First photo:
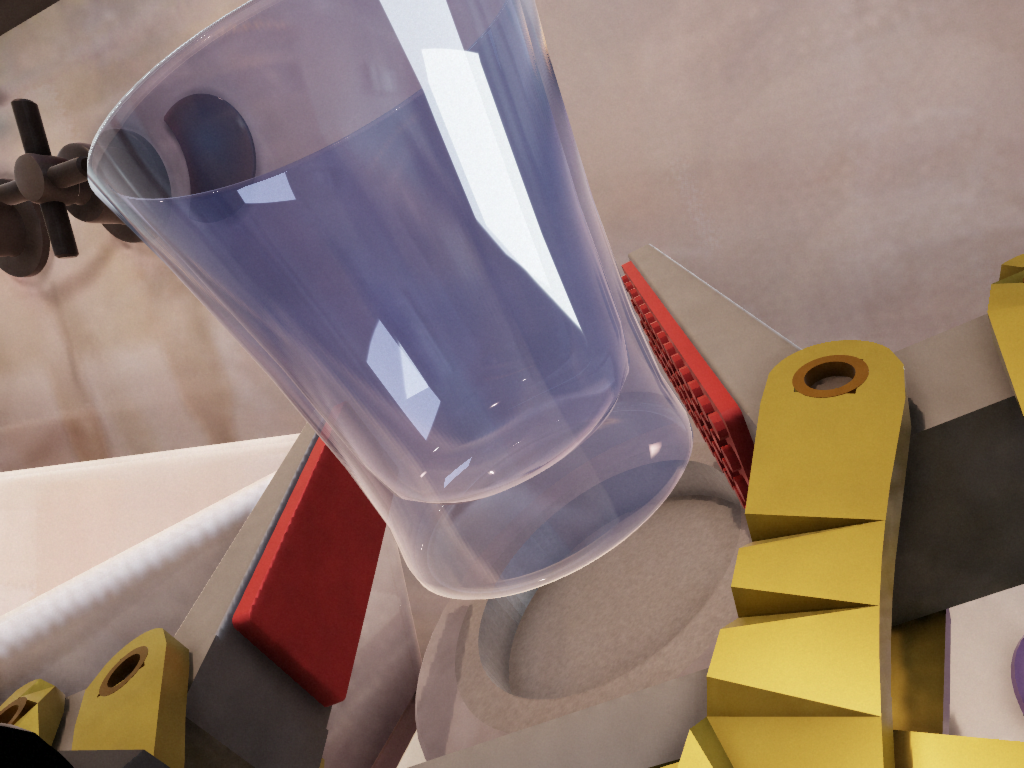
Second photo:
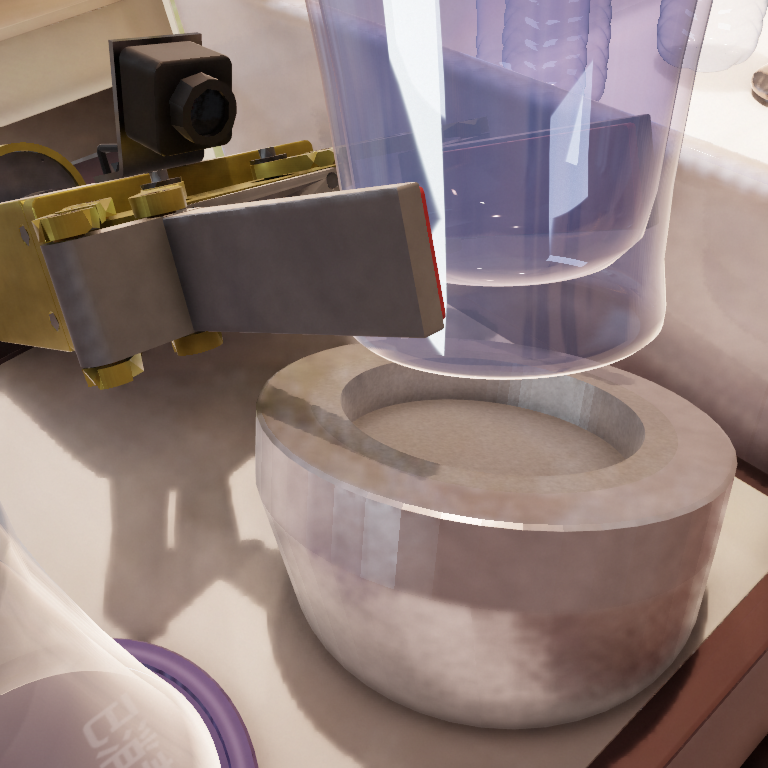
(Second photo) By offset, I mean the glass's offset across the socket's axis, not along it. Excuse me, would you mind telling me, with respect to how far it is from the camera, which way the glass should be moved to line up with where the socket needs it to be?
Farther from the camera

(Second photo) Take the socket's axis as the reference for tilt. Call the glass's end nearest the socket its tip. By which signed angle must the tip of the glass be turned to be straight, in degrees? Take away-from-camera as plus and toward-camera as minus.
-6°

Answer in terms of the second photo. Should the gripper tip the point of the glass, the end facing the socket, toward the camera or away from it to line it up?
Toward the camera

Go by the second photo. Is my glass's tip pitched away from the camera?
Yes.

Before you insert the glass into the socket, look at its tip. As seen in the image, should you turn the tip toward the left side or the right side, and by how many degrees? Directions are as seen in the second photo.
The left side, 6 degrees

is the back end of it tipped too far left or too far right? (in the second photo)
left

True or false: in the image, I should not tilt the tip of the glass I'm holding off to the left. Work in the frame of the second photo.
False
